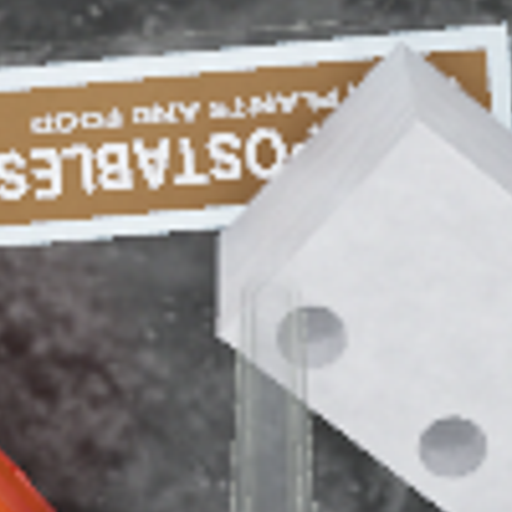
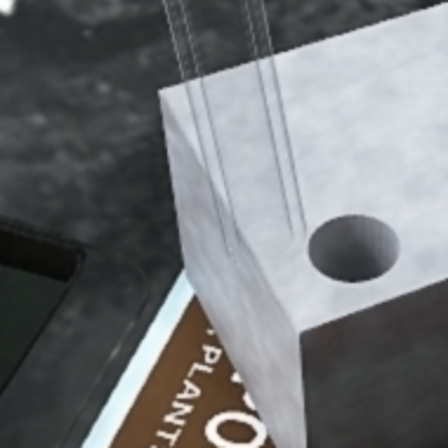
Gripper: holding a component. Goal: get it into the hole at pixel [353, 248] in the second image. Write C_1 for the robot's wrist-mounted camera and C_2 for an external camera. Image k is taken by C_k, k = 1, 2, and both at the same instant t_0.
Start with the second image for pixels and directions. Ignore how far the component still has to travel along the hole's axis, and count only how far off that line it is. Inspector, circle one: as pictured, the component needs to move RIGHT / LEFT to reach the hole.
Right
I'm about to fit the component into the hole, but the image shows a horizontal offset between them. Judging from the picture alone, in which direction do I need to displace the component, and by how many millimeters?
Right, 10.4 mm.
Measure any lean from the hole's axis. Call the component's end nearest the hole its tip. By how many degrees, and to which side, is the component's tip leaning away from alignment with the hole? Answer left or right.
5 degrees, right
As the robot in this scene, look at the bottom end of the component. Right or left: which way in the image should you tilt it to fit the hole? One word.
left
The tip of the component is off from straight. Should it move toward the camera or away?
away
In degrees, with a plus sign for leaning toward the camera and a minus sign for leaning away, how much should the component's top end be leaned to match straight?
+2°
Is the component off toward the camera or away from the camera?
toward the camera
